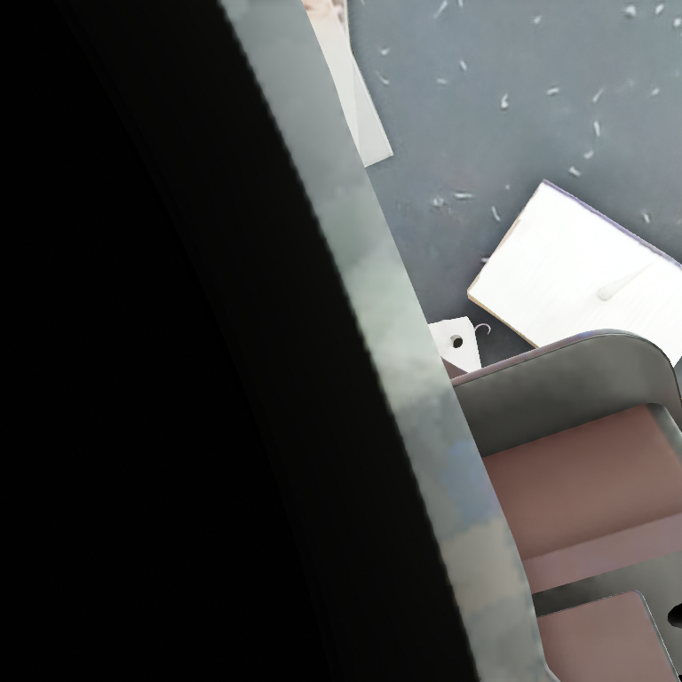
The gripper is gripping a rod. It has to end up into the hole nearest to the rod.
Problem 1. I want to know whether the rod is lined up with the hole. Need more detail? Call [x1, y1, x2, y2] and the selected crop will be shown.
[390, 290, 490, 390]
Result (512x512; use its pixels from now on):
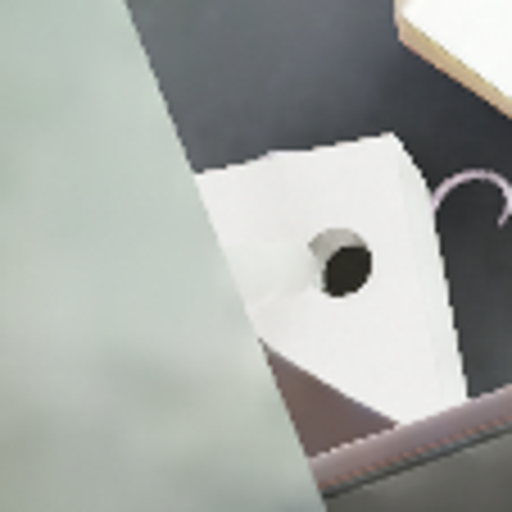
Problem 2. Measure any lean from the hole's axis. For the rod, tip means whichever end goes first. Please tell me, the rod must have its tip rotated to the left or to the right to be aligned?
To the right.
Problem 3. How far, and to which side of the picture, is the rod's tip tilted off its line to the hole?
2° to the left
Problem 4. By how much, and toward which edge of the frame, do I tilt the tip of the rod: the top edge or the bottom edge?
6° toward the bottom edge
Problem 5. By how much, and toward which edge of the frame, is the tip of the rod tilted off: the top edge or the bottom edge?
6° toward the top edge
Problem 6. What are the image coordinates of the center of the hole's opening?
(338, 261)
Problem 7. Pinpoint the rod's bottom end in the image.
(289, 268)
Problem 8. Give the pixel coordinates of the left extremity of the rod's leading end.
(262, 268)
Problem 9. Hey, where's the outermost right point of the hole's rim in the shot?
(373, 261)
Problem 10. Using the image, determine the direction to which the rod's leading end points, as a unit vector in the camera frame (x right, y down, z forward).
[0.21, -0.02, 0.98]
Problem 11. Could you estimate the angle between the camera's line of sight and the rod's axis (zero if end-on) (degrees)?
4
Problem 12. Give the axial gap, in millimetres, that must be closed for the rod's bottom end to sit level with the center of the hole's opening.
Unclear when looking along the axis: roughly 0 to 20 mm. A look from the side would settle it.
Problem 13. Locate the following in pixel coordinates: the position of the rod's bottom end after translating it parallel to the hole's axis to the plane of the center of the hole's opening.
(290, 268)
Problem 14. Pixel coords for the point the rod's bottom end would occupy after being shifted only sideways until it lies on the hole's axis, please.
(337, 261)
